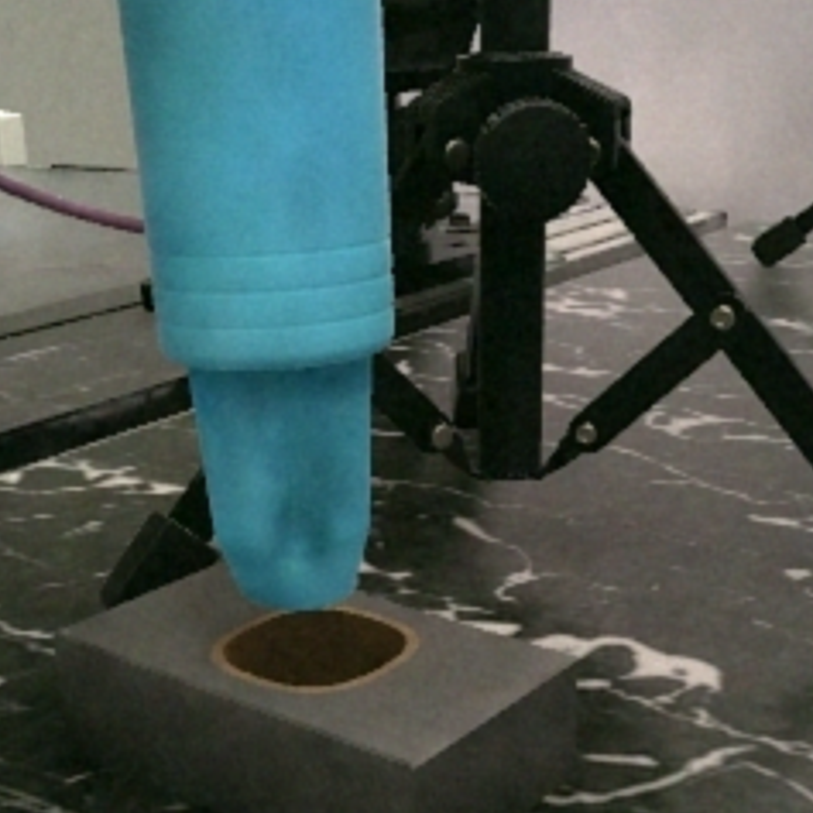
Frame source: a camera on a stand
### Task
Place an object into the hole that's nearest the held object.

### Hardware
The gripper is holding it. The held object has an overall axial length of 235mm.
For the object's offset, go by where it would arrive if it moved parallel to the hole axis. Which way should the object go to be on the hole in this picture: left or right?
right
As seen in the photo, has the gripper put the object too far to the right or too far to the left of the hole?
It has put it too far to the left.
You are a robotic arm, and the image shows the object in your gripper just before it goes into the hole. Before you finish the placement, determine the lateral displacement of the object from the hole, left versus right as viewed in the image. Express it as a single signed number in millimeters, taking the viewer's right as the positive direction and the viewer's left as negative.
-2 mm
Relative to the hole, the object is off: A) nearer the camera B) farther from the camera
A
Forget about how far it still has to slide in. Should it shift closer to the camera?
No
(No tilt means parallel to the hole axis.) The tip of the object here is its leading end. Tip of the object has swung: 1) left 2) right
2
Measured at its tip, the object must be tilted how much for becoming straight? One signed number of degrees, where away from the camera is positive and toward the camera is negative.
+3.0°
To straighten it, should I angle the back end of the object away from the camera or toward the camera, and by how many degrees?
Toward the camera, 3.0 degrees
